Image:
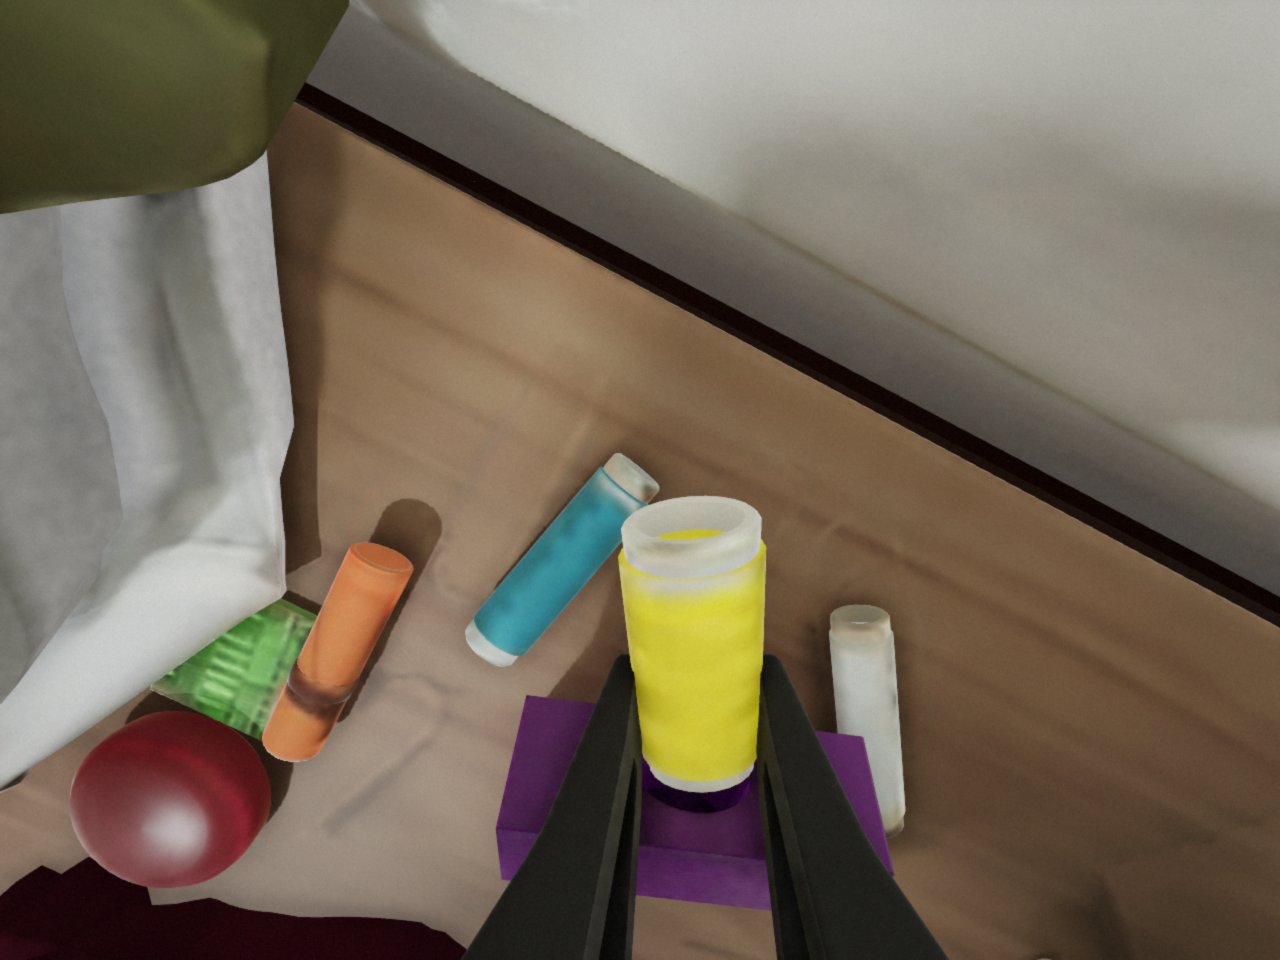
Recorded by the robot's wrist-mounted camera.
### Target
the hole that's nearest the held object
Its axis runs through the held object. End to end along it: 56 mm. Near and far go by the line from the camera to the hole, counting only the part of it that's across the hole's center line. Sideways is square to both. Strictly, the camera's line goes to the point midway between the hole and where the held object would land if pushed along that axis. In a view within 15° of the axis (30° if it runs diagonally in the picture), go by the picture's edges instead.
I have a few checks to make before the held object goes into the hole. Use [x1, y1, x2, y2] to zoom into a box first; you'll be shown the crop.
[490, 390, 950, 850]
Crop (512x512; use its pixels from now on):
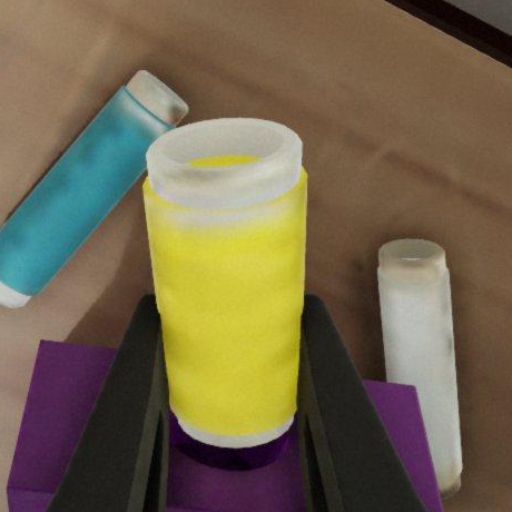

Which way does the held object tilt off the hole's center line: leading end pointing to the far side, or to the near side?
Near side

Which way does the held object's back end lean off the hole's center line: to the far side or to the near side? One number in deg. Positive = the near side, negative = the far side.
-2

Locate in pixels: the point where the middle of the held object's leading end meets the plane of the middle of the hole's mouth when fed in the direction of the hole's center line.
(230, 428)

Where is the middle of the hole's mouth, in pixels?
(225, 427)

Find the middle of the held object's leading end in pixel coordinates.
(235, 417)

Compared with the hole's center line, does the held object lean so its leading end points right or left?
Right

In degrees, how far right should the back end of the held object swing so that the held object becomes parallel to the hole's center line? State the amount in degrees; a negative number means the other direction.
15

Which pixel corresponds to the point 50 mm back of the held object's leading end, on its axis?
(219, 179)

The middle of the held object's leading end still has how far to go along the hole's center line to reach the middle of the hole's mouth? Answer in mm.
4.3 mm

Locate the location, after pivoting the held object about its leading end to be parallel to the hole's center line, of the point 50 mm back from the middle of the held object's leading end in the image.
(316, 227)
